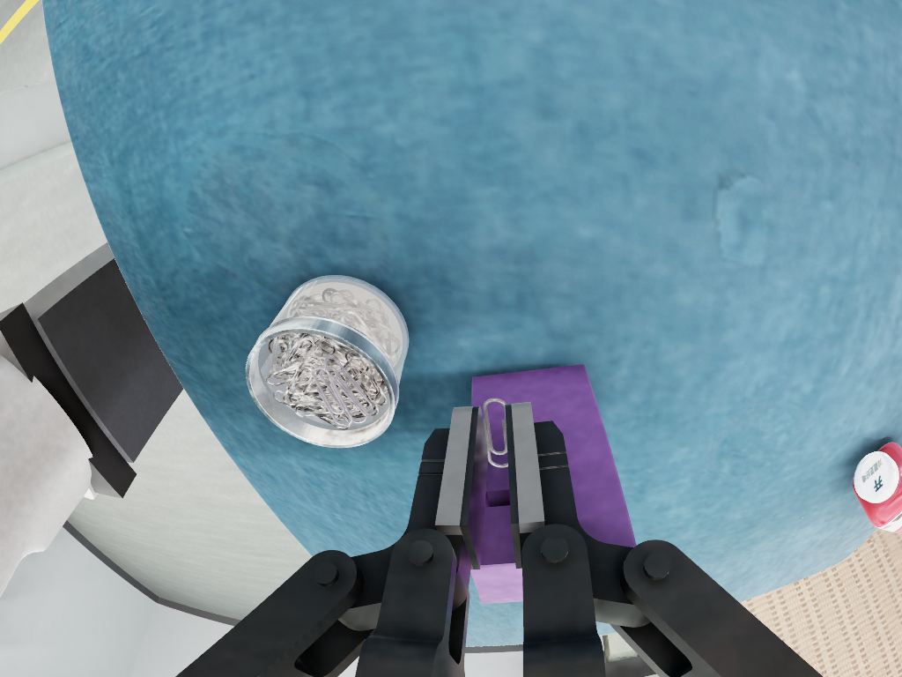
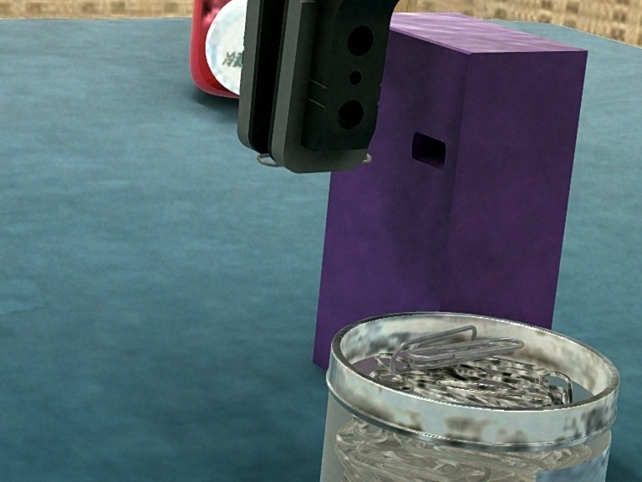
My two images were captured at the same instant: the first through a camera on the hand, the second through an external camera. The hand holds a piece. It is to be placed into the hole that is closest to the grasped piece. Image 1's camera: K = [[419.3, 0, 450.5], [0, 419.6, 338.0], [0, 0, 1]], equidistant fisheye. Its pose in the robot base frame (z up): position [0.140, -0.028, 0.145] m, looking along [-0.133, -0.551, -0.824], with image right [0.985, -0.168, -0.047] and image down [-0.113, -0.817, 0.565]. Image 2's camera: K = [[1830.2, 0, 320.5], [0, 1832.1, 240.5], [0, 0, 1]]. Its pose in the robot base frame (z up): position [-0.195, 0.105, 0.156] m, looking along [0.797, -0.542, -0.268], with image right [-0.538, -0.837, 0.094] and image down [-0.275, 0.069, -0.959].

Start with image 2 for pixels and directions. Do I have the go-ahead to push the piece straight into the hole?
Not yet. Twist the piece 8° counterclockwise, as seen from its tail end. Then guide it straight in.
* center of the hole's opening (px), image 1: (503, 497)
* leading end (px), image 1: (501, 467)
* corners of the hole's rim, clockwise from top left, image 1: (484, 491), (522, 488), (524, 503), (484, 507)
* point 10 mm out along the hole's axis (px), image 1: (501, 480)
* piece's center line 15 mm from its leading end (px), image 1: (497, 434)
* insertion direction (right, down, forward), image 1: [0.17, 0.82, 0.55]
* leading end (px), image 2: (369, 155)
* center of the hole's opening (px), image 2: (428, 150)
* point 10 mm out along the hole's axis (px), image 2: (393, 152)
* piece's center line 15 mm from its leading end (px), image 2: (313, 158)
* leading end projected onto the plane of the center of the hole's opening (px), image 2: (426, 152)
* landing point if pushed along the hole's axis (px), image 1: (505, 496)
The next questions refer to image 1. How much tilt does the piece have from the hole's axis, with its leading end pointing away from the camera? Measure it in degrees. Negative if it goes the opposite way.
0
